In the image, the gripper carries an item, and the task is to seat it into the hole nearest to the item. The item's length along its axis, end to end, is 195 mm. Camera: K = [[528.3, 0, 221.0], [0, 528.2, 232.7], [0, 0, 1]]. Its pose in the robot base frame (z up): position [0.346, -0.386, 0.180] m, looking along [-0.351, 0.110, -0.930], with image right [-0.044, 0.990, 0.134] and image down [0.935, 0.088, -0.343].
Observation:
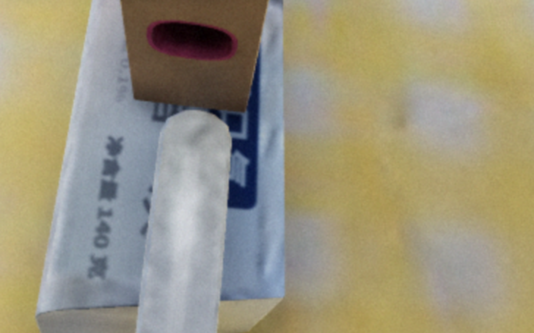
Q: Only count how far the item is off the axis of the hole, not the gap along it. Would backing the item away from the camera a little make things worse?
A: Yes
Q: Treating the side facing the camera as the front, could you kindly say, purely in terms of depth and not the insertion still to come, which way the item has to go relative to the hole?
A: Toward the front
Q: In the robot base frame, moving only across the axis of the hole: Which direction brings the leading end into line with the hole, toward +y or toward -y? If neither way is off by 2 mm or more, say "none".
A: -y
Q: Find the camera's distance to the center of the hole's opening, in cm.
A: 11.1 cm
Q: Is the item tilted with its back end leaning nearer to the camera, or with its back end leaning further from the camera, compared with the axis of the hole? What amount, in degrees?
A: Further, 4.9 degrees
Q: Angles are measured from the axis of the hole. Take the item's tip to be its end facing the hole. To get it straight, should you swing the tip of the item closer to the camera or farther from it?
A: farther
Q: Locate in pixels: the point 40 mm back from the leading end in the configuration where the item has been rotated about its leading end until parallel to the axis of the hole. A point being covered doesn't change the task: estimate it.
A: x=176, y=308
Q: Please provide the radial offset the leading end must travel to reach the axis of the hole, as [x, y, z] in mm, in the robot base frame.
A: [-0.1, -3.2, 6.0]
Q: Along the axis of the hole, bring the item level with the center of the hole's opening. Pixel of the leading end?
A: x=205, y=63
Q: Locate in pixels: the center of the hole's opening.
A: x=192, y=41
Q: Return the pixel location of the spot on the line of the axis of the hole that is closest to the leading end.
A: x=185, y=92
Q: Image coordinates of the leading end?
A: x=199, y=112
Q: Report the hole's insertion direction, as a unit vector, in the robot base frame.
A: [-1.00, 0.04, 0.00]
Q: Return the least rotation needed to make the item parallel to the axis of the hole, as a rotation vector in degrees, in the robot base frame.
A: [0, -5, 0]
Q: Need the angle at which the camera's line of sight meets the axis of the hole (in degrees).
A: 49.7 degrees
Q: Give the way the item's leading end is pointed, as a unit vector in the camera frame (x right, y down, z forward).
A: [0.10, -0.96, 0.28]
